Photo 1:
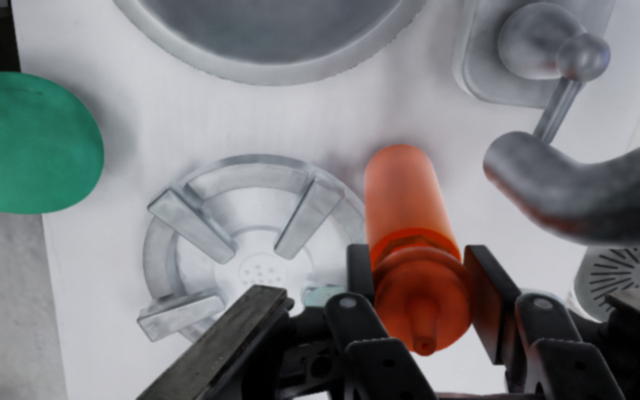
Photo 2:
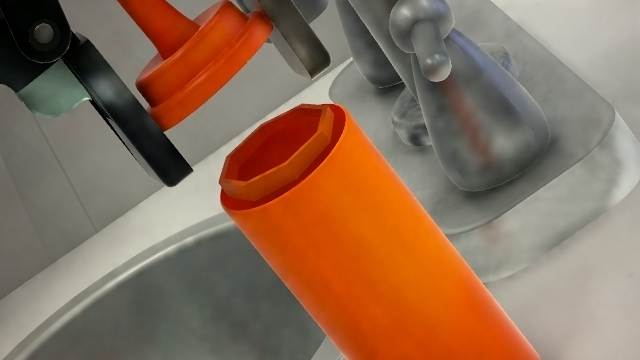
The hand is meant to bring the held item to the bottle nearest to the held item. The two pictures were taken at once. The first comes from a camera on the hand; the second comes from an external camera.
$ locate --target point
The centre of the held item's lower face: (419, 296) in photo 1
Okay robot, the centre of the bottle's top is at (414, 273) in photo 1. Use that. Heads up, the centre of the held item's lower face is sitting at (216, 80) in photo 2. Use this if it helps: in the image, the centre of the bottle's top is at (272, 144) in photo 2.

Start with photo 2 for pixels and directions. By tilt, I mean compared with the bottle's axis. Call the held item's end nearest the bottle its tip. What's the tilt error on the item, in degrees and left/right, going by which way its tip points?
6° right

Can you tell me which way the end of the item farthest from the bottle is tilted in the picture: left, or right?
Left

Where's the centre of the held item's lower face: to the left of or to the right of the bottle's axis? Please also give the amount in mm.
left, 2.0 mm

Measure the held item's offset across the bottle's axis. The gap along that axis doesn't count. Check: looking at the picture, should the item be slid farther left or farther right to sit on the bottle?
Farther right

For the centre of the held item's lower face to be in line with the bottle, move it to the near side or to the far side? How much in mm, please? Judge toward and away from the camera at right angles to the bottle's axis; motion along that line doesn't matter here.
near side, 3.3 mm

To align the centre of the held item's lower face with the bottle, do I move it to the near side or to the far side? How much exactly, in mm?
near side, 3.3 mm

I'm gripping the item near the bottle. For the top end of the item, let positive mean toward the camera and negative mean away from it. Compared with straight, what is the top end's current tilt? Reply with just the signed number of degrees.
-11
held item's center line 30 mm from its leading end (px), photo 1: (431, 343)
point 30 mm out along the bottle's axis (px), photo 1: (430, 328)
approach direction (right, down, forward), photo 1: [0.01, -0.43, 0.90]
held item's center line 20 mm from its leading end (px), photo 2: (156, 12)
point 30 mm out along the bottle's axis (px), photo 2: (198, 38)
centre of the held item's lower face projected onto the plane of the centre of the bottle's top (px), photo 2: (262, 145)
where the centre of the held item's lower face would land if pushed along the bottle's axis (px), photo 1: (410, 265)

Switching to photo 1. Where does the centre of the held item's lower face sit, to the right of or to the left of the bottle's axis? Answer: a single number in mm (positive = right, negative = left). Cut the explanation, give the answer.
-0.5
